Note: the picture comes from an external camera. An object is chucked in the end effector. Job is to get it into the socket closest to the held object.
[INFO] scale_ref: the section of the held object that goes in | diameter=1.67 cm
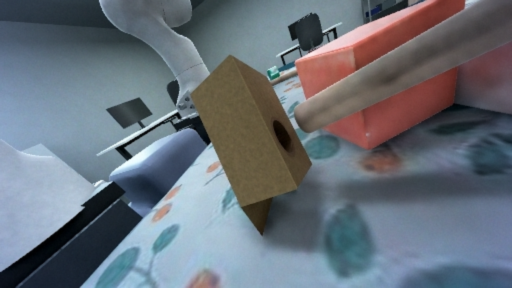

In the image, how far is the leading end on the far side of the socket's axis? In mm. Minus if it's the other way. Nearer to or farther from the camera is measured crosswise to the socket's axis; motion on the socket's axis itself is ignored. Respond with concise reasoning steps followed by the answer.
Leading end at (297, 122), socket at (283, 136)
Gap along the axis ≈ 6.6 mm
Pushed straight in, it lands at (286, 128)
Its miss has a component of 6.5 px away from the camera
Scale that way ≈ 0.55 px/mm
Offset = 6.5 / 0.55 = 11.8 mm
So: +11.8
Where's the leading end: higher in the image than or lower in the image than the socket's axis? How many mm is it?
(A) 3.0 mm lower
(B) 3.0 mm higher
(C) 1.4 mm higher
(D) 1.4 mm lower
B
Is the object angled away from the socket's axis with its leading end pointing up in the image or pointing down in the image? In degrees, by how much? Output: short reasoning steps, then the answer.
Leading end at (297, 122)
50 mm back along its center line: (410, 64)
If it were straight, that would be at (408, 61)
The difference has a component of 3.3 px down in the image
At about 2.5 px/mm, that's 3.3 / 2.5 = 1.3 mm
Its back end leans asin(1.3 / 50) = 1° that way, so its leading end points up in the image
So: 1 degree up
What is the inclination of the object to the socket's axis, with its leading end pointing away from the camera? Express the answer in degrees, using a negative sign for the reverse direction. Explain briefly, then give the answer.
If it were straight, the object would be seen about 78° from end-on
It's seen about 78° from end-on
Its back end leans 78 - 78 = 0°
So: 0
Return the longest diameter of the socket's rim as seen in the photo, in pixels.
37
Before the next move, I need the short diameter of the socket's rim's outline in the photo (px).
12
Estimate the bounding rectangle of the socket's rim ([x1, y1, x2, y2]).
[273, 120, 293, 153]
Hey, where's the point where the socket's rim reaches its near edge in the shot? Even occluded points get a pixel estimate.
(278, 139)
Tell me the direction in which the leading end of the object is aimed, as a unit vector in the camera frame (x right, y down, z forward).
[-0.78, 0.40, 0.48]
